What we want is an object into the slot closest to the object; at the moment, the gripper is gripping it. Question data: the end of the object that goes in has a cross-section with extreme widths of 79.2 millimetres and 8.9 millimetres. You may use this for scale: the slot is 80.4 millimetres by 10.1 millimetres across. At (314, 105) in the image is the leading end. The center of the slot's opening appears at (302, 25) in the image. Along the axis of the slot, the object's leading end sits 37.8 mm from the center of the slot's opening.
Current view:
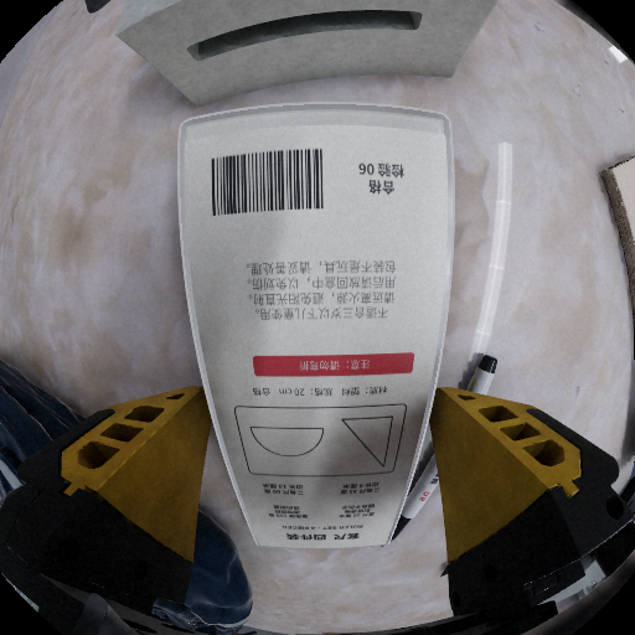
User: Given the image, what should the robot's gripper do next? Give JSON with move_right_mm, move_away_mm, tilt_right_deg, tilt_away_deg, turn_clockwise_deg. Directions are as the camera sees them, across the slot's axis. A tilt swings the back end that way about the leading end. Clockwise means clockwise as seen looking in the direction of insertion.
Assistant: {"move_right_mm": 0.2, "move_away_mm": 0.3, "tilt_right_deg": 6, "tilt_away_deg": -8, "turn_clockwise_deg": -4}
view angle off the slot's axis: 41°
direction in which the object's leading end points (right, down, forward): [-0.02, -0.95, -0.32]
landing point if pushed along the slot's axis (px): (302, 24)
